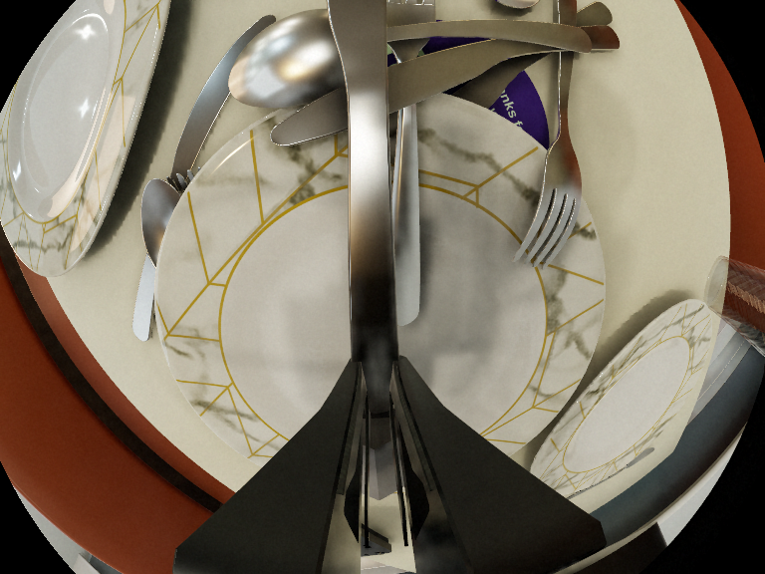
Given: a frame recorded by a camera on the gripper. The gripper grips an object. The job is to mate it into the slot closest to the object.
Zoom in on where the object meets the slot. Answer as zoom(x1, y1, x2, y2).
zoom(260, 270, 440, 450)
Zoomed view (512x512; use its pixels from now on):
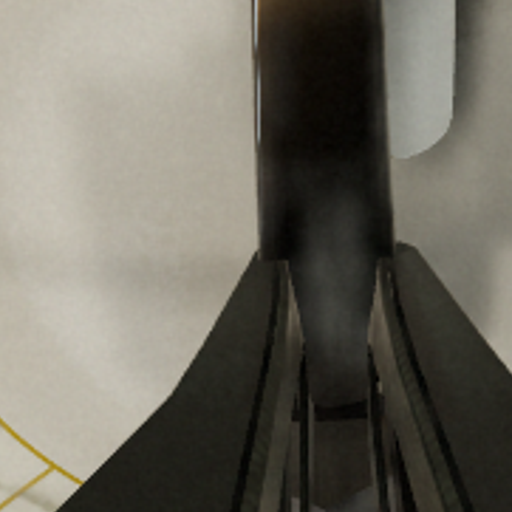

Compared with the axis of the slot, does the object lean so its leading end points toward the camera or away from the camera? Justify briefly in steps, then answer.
Leading end at (334, 398)
50 mm back along its center line: (317, 61)
If it were straight, that would be at (314, 52)
The difference has a component of 8.6 px toward the camera
At about 3.76 px/mm, that's 8.6 / 3.76 = 2.3 mm
Its tail end leans asin(2.3 / 50) = 3° that way, so its leading end points away from the camera
Answer: Away

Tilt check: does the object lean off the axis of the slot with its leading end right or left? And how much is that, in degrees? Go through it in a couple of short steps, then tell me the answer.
Leading end at (334, 398)
50 mm back along its center line: (317, 61)
If it were straight, that would be at (314, 52)
The difference has a component of 1.6 px right
At about 9.84 px/mm, that's 1.6 / 9.84 = 0.2 mm
Its tail end leans asin(0.2 / 50) = 0° that way
Answer: 0°

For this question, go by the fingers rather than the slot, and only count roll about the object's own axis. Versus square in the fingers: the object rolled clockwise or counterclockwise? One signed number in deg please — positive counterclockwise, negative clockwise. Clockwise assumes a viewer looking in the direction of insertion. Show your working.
Across its leading end, its midline runs from (297, 399) to (371, 396)
Square in the fingers, that would run from (297, 400) to (371, 396)
So it's rolled about 1° clockwise
Answer: -1

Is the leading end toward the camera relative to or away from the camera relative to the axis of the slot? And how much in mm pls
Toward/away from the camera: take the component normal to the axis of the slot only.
Toward, 0.9 mm

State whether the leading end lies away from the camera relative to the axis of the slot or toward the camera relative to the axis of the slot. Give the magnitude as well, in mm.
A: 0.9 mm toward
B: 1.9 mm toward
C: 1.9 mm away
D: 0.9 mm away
A

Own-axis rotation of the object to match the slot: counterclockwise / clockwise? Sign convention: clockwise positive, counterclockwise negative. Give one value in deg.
0

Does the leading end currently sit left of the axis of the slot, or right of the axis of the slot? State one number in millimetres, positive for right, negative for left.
2.0

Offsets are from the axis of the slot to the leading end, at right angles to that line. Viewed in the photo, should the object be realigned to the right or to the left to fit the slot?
Left

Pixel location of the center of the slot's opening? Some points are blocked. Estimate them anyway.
(320, 408)

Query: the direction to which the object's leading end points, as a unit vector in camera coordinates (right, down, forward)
[0.03, 0.91, 0.42]

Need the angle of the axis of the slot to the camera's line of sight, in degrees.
43°

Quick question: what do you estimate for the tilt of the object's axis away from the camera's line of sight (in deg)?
41°

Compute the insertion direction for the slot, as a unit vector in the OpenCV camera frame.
[0.03, 0.93, 0.37]

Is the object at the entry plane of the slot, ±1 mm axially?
No

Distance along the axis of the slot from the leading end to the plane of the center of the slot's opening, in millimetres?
2.9 mm

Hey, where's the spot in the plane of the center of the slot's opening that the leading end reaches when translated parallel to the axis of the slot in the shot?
(335, 412)
